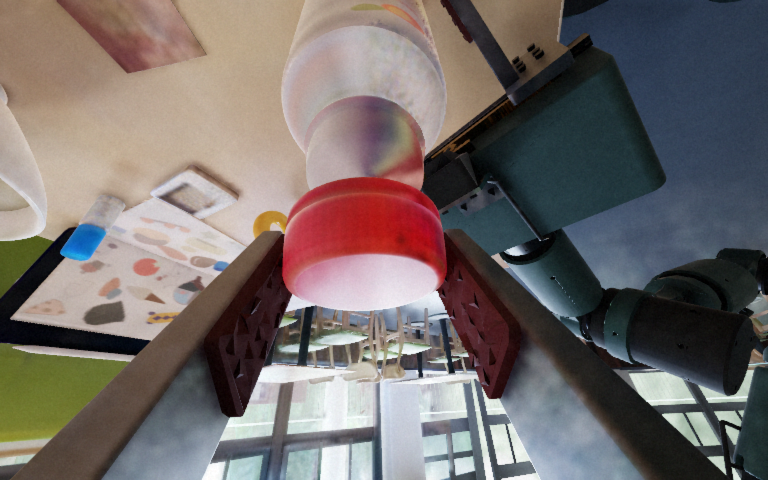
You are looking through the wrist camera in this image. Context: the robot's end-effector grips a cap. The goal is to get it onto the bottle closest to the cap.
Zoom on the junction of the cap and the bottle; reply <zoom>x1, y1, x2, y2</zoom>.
<zoom>200, 60, 480, 340</zoom>
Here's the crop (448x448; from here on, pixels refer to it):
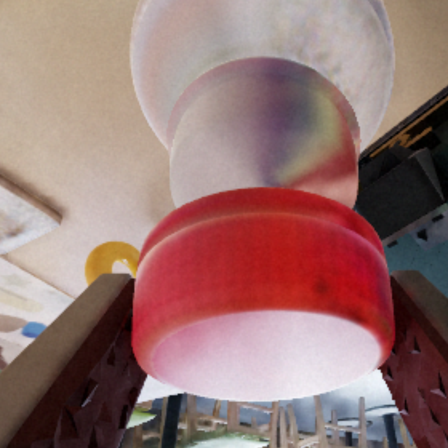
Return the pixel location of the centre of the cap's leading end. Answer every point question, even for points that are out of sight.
(264, 272)
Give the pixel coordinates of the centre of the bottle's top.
(265, 197)
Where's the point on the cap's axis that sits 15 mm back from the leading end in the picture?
(266, 352)
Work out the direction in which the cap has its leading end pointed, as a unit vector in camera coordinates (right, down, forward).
[-0.06, -0.84, 0.53]
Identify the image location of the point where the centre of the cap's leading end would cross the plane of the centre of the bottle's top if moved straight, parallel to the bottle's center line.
(264, 203)
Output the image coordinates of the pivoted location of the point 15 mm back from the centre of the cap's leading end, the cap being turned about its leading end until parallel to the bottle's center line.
(264, 352)
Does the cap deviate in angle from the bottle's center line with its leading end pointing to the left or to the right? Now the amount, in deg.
Left, 1°
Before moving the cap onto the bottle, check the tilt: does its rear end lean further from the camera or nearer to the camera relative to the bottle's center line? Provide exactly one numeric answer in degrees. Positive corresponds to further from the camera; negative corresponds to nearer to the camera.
0
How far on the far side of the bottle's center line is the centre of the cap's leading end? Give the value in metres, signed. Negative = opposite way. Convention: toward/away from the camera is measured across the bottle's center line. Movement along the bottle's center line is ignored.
+0.0015
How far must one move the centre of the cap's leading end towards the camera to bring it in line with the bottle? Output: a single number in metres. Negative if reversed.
+0.0015
